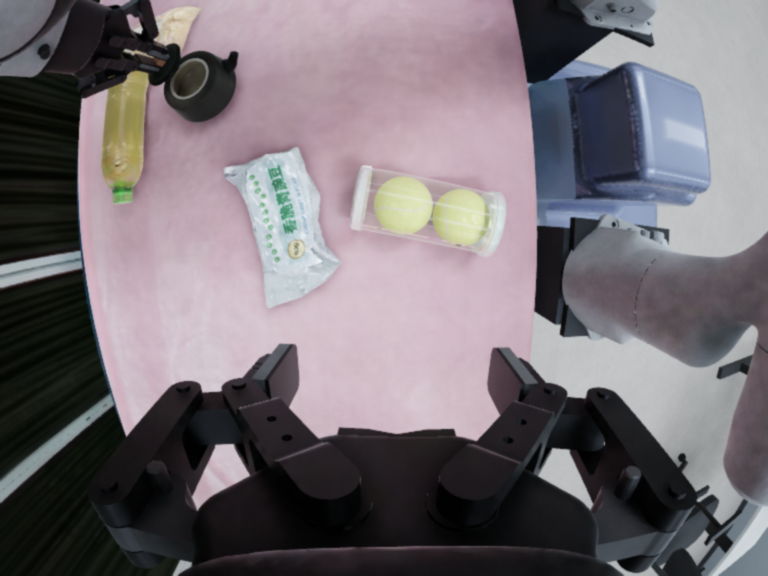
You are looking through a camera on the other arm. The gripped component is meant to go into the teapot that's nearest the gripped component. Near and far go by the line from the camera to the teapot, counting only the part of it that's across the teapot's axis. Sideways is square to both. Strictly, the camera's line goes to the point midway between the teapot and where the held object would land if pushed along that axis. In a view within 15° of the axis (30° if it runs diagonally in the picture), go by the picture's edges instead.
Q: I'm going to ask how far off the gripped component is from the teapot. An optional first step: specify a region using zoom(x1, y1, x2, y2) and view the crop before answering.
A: zoom(130, 20, 240, 130)
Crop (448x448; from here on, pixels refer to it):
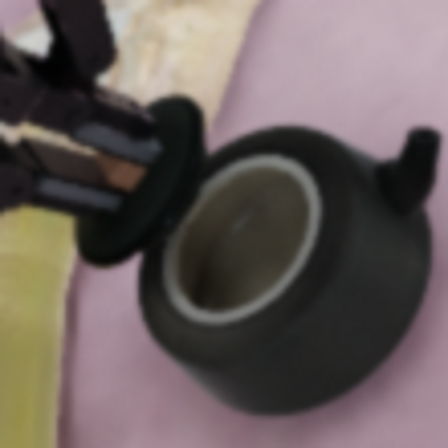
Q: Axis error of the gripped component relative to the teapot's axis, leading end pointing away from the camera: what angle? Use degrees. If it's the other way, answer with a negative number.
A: -14
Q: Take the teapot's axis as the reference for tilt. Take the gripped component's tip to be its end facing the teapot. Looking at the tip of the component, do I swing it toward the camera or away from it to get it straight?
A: Away
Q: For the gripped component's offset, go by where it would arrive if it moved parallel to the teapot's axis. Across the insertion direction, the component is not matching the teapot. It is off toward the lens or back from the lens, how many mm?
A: Back from the lens, 34.1 mm.
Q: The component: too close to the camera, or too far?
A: Too far
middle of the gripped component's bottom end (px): (163, 192)
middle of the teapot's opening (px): (238, 237)
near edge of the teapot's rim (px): (287, 271)
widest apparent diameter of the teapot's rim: 165 px
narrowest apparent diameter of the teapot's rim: 113 px
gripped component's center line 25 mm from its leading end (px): (107, 165)
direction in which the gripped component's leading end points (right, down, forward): [0.24, -0.12, 0.96]
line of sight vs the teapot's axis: 39°
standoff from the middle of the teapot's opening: 7.4 mm
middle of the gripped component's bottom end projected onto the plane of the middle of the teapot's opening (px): (174, 200)
